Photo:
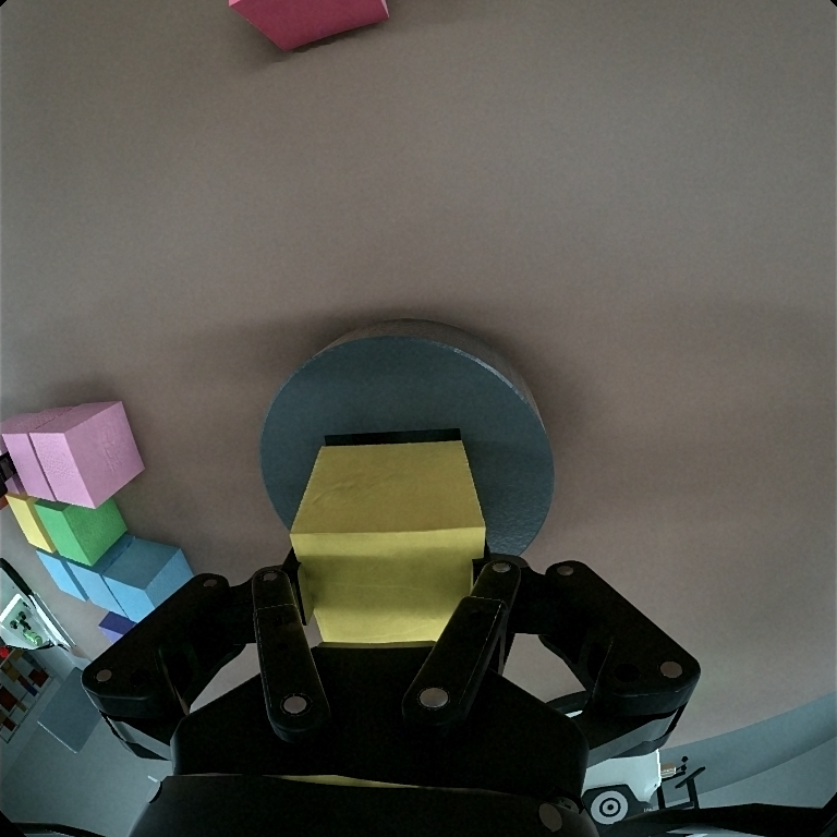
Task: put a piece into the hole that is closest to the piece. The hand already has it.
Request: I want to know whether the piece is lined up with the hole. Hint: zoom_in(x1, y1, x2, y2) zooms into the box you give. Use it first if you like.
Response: zoom_in(260, 380, 550, 670)
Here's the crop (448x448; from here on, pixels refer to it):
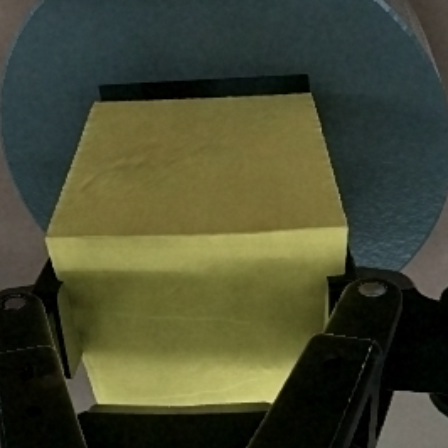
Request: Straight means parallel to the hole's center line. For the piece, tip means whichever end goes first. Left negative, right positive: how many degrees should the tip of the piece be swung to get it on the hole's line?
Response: 9°
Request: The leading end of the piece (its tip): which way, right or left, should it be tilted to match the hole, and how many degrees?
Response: Right, 9°
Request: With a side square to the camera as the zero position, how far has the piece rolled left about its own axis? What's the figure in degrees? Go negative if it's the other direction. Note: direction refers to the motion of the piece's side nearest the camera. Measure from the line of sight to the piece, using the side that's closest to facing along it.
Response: 6
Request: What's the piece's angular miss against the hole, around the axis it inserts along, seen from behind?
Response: 5 degrees clockwise
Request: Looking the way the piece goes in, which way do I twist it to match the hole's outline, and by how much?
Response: Counterclockwise, 5°
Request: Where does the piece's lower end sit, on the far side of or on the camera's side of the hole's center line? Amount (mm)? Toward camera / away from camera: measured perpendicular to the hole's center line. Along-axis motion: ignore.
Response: 0.1 mm to the camera's side
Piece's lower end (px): (208, 184)
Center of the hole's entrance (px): (213, 169)
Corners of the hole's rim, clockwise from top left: (96, 84), (308, 73), (321, 243), (137, 243)
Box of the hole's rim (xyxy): [96, 73, 321, 243]
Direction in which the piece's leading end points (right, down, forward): [-0.03, -0.42, 0.91]
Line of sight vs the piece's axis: 36°
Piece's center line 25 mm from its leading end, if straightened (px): (191, 236)
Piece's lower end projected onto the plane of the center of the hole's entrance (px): (213, 168)
